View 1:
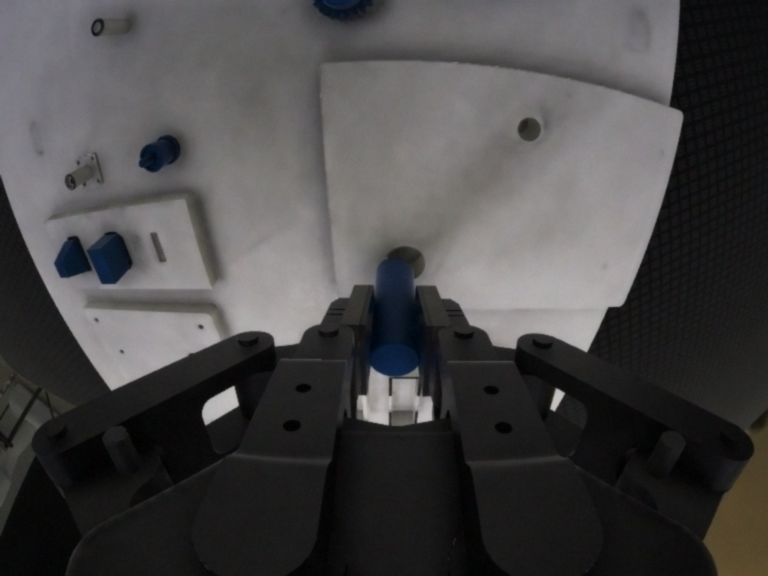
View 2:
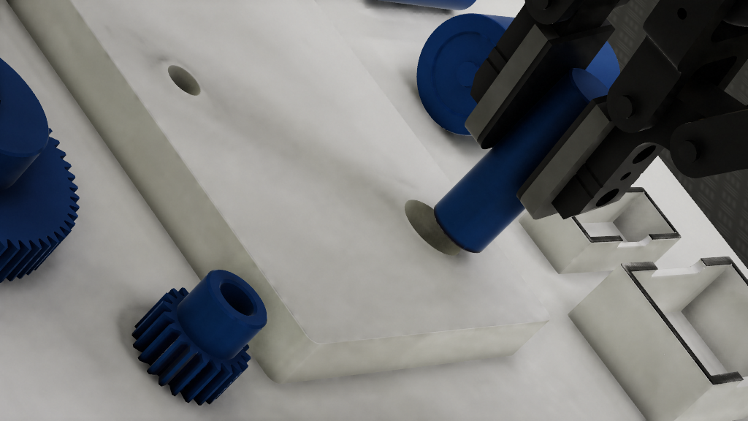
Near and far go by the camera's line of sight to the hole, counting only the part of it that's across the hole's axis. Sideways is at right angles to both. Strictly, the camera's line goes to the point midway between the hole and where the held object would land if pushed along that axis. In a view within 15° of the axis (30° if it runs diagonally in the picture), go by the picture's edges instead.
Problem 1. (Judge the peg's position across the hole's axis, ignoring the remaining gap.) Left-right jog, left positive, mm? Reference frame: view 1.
-4.2 mm
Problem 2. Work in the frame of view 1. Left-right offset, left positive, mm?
4.2 mm
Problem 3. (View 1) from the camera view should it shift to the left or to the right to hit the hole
to the right
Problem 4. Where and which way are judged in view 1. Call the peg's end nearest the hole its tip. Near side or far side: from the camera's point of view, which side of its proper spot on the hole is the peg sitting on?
Far side
